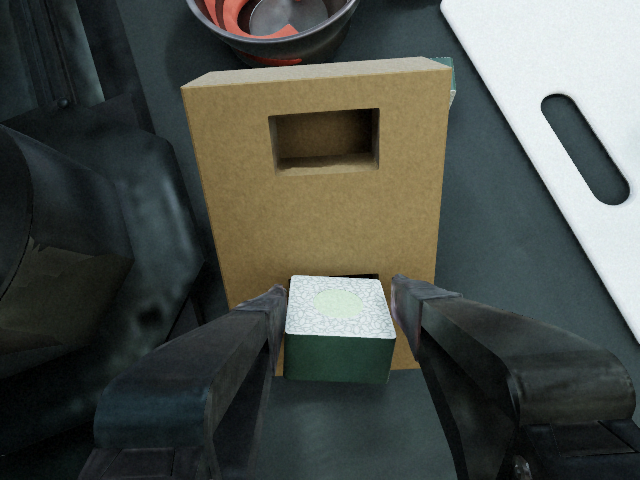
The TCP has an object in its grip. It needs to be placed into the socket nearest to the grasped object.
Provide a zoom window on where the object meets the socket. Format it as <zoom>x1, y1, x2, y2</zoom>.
<zoom>260, 220, 430, 390</zoom>
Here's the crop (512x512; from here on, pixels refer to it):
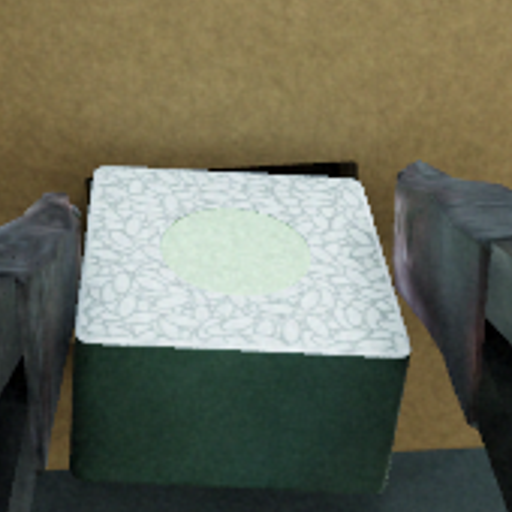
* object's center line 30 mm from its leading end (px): x=232, y=379
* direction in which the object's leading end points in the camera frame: [-0.01, -0.44, 0.90]
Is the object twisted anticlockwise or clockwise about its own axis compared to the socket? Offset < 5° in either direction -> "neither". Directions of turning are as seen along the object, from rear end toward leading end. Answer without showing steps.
clockwise
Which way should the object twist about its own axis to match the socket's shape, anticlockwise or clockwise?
anticlockwise
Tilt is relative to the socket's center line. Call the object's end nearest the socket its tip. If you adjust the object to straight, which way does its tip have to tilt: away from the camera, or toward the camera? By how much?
Toward the camera, 3 degrees
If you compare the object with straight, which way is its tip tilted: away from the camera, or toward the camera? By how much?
Away from the camera, 3 degrees
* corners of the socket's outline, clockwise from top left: x=84, y=176, x=357, y=160, x=356, y=285, x=100, y=300
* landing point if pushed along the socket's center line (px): x=221, y=223
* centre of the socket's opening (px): x=224, y=232
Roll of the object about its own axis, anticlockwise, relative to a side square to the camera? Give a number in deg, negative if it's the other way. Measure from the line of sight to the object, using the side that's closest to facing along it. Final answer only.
-8
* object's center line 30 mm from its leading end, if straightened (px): x=231, y=389
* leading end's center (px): x=222, y=234
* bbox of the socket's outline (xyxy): [84, 160, 357, 300]
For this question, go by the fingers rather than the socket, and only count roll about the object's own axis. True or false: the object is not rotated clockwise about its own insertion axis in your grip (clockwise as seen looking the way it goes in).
False
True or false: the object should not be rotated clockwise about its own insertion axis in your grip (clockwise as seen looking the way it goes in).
True
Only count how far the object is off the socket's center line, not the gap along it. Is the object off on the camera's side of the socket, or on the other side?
the camera's side
